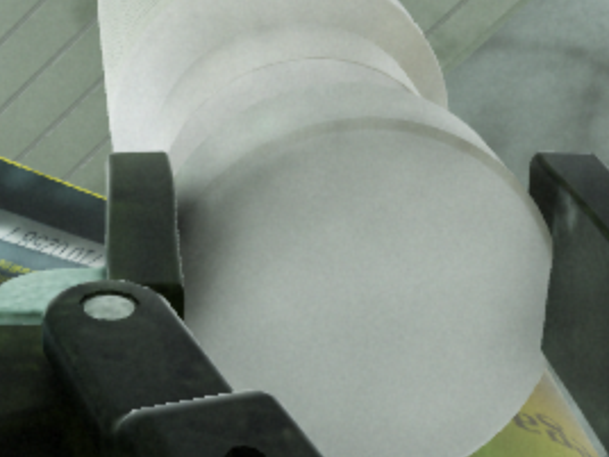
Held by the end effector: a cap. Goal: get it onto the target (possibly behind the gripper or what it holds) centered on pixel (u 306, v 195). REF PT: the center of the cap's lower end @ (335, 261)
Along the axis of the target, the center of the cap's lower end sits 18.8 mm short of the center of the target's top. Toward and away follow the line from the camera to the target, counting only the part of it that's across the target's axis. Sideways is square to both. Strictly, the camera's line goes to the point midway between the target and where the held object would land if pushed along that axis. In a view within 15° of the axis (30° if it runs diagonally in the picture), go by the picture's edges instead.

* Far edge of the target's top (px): (353, 314)
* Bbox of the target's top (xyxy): [159, 59, 453, 321]
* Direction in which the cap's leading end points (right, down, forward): [0.00, -0.26, 0.97]
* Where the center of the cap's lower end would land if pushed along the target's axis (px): (308, 194)

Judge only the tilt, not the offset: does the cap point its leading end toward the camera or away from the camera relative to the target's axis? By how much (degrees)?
Away, 6°
